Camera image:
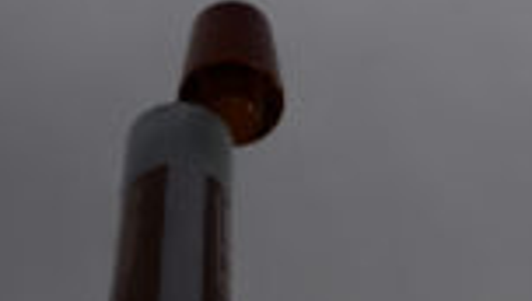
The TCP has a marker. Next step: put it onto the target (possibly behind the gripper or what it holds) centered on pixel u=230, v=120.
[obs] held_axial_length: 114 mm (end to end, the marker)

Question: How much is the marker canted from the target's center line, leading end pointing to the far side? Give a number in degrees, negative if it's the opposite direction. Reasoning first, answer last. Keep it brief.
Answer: If it were straight, the marker would be seen about 35° from end-on
It's seen about 34° from end-on
Its rear end leans 35 - 34 = 1° to the near side, so its leading end points to the far side
Answer: 1
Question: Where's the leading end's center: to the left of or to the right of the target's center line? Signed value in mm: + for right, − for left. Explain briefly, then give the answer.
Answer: Leading end at (179, 146), target at (230, 120)
Gap along the axis ≈ 5.4 mm
Pushed straight on, it lands at (180, 128)
Its miss has a component of 50.2 px left
Scale that way ≈ 6.04 px/mm
Offset = 50.2 / 6.04 = 8.3 mm
Answer: -8.3
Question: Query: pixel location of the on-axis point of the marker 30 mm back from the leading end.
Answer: (172, 262)
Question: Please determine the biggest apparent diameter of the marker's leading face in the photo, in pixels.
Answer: 108 px
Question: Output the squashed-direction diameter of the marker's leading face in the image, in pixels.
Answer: 89 px
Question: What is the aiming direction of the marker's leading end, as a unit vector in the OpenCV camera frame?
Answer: [0.06, -0.49, 0.87]
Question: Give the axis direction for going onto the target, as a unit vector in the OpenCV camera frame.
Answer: [0.05, -0.50, 0.87]
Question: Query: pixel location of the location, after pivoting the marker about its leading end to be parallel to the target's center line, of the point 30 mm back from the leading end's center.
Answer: (173, 264)
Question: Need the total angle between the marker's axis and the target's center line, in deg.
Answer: 1°
